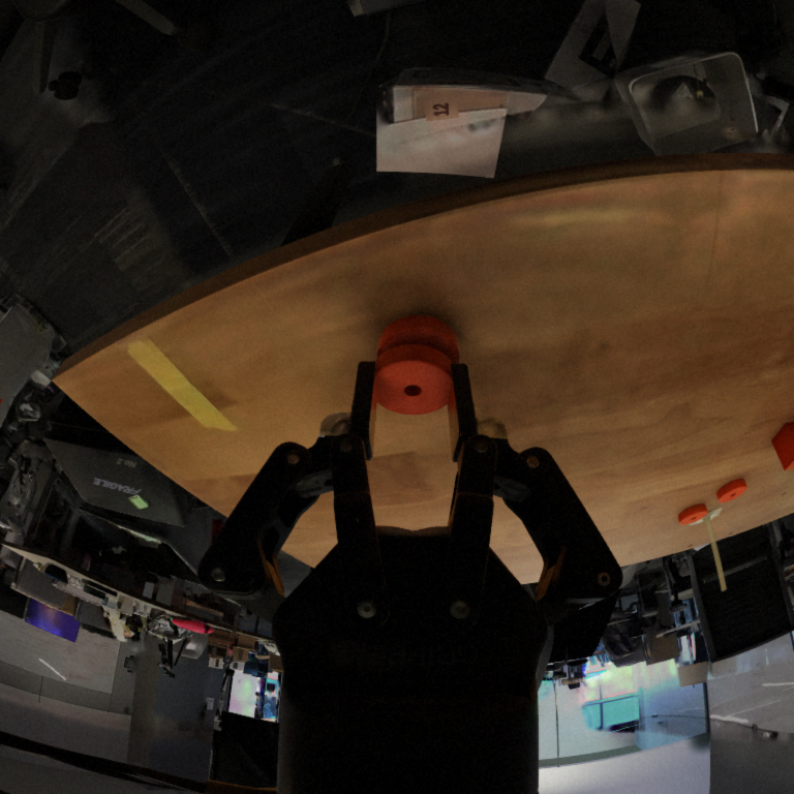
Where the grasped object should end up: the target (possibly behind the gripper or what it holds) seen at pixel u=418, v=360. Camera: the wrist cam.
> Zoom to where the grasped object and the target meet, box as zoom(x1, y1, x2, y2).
zoom(340, 270, 520, 450)
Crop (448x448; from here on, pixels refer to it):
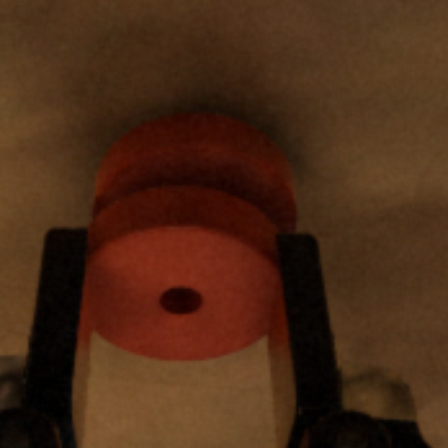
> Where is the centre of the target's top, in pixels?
(194, 225)
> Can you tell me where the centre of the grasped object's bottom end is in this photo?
(181, 256)
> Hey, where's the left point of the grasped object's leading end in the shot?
(79, 256)
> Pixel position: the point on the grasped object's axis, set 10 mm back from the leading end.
(181, 300)
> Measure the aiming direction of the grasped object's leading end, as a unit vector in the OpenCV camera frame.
[0.03, -0.78, 0.62]
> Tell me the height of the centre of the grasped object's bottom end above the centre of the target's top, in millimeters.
4 mm
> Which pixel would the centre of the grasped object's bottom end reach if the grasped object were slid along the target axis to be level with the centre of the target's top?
(182, 239)
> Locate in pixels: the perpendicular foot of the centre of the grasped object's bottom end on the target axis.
(194, 242)
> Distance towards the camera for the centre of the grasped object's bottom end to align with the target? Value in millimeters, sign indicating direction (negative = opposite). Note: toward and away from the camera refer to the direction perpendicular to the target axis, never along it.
4
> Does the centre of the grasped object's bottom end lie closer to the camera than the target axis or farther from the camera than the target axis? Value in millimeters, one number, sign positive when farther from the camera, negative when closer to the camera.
4
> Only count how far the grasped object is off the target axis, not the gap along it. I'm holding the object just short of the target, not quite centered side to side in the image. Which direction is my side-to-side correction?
Rightward.
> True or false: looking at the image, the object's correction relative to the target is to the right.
True
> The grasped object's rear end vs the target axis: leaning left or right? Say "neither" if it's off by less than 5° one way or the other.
neither
